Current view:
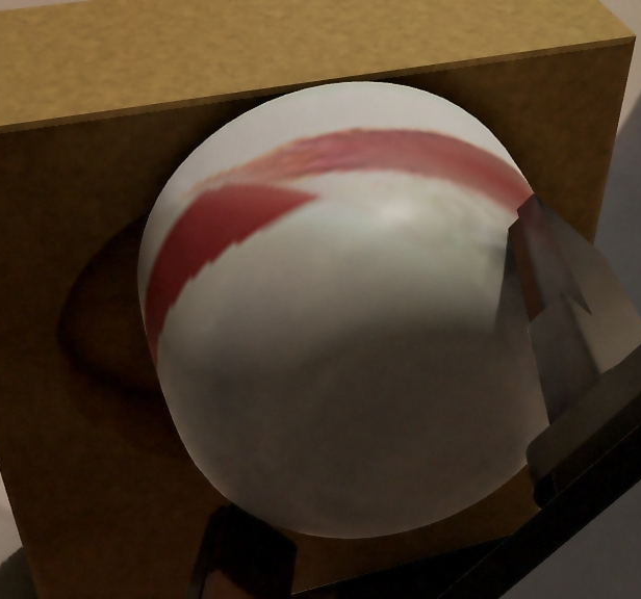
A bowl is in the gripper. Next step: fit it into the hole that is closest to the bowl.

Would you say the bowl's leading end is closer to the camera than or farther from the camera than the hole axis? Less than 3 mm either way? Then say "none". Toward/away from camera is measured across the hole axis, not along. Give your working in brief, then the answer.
Leading end at (337, 257), hole at (247, 331)
Gap along the axis ≈ 8.5 mm
Pushed straight in, it lands at (324, 231)
Its miss has a component of 61.6 px closer to the camera
Scale that way ≈ 3.58 px/mm
Offset = 61.6 / 3.58 = 17.2 mm
=> closer
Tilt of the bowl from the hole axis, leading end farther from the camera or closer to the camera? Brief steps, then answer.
If it were straight, the bowl would be seen about 42° from end-on
It's seen about 39° from end-on
Its back end leans 42 - 39 = 3° closer to the camera, so its leading end points farther from the camera
=> farther
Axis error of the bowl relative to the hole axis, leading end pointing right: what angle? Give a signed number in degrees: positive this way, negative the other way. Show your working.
Leading end at (337, 257)
50 mm back along its center line: (412, 437)
If it were straight, that would be at (427, 440)
The difference has a component of 13.1 px left
At about 6.11 px/mm, that's 13.1 / 6.11 = 2.1 mm
Its back end leans asin(2.1 / 50) = 2° that way, so its leading end points right
=> 2
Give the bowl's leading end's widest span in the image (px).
395 px
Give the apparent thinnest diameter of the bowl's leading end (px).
306 px
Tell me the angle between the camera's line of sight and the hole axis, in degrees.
44°
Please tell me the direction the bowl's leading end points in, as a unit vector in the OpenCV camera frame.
[-0.28, -0.61, 0.74]
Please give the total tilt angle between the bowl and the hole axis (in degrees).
4°
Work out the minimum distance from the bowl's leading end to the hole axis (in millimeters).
28.4 mm
